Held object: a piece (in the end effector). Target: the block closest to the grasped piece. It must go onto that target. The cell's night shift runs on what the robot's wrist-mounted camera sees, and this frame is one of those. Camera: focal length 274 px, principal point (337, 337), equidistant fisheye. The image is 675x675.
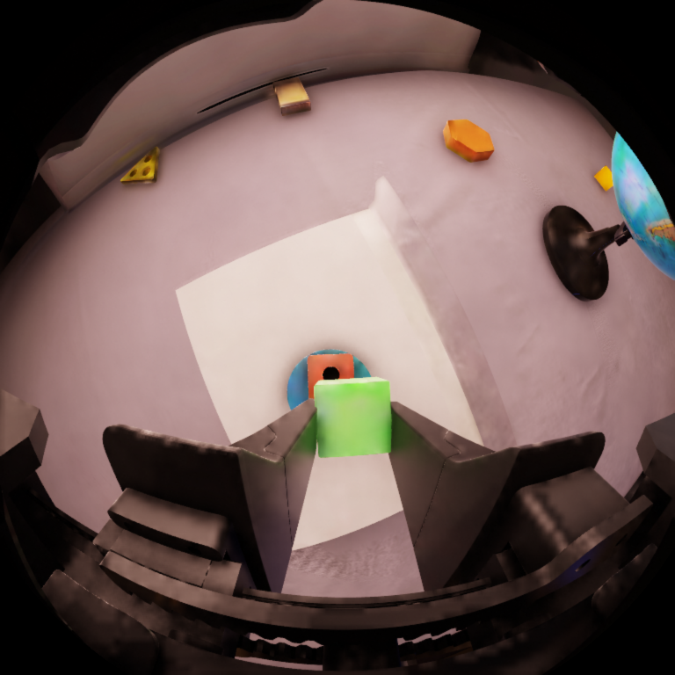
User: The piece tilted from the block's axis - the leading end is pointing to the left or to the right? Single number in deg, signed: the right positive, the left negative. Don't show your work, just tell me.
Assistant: 1
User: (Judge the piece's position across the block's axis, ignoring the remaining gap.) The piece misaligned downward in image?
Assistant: Yes
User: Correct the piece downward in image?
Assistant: No
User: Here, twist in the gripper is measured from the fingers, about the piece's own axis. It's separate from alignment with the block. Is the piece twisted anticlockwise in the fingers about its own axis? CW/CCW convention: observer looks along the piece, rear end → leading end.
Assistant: Yes
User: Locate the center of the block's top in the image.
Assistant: (331, 393)
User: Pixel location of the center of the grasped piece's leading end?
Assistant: (349, 408)
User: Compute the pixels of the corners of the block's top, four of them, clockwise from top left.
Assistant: (306, 354), (353, 353), (356, 430), (310, 432)
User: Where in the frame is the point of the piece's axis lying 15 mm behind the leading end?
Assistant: (351, 414)
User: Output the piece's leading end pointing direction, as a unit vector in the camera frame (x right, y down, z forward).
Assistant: [-0.01, 0.09, 1.00]
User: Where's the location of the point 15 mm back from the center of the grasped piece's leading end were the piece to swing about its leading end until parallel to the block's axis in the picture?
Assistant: (352, 413)
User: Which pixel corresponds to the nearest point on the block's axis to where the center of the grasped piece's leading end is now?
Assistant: (331, 398)
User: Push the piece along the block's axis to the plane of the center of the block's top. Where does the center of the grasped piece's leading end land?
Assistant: (346, 401)
